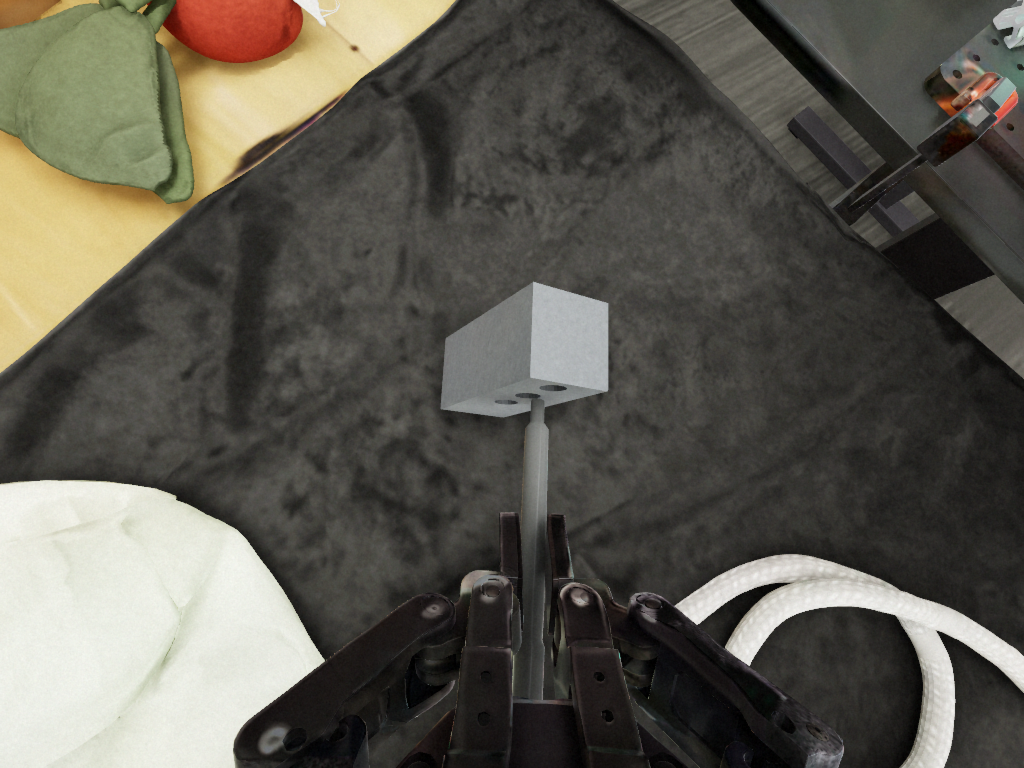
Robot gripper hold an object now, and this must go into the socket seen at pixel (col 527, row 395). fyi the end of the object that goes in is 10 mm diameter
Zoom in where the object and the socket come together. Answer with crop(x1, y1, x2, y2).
crop(490, 370, 590, 470)
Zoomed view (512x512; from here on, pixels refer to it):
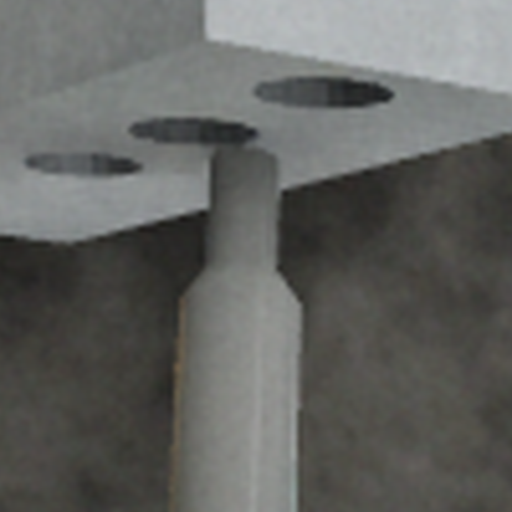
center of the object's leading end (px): x=244, y=162
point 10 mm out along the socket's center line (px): x=189, y=250
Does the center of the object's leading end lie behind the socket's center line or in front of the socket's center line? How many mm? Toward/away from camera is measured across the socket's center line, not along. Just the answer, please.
behind, 5.6 mm
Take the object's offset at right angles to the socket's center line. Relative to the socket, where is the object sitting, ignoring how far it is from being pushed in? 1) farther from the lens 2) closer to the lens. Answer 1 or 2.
1
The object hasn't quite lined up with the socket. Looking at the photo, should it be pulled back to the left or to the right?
It should be pulled back to the left.
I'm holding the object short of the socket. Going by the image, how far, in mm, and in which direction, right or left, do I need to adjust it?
4.4 mm, left
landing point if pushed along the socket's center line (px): x=245, y=147
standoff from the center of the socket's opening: 1.3 mm
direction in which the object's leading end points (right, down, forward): [0.06, -0.89, 0.46]
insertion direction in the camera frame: [0.04, -0.97, 0.23]
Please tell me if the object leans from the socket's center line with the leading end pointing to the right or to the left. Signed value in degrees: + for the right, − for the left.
0
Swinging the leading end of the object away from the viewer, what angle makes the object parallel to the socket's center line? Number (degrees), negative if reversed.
-14
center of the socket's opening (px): x=193, y=131
